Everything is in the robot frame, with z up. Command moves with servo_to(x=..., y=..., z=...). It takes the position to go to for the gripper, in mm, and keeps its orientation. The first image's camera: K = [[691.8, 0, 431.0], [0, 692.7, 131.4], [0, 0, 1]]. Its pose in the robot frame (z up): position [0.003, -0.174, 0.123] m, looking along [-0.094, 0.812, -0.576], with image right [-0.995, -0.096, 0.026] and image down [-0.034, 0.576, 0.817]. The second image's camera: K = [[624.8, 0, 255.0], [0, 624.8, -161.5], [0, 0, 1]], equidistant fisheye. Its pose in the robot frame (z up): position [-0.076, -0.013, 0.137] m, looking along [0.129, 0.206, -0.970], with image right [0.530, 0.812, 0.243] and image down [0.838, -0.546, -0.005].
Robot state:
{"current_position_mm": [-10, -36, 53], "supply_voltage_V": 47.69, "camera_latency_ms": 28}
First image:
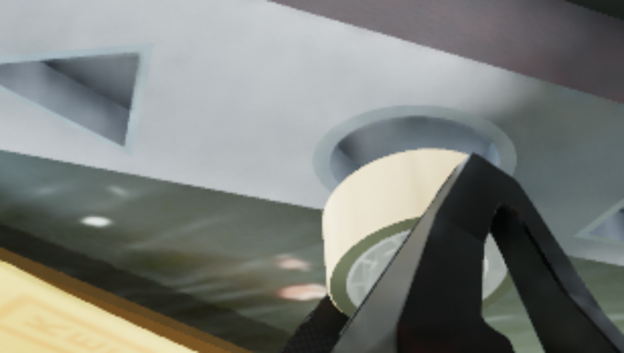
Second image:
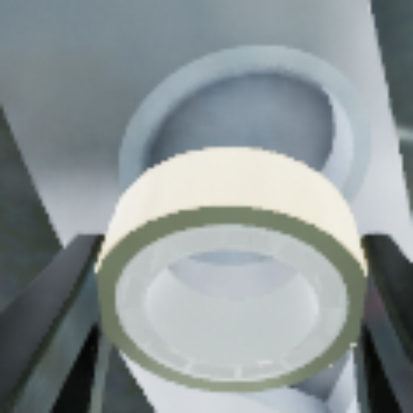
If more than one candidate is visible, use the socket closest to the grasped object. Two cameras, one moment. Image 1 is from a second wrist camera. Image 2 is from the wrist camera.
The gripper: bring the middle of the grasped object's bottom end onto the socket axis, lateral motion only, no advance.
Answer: servo_to(x=-11, y=-26, z=53)
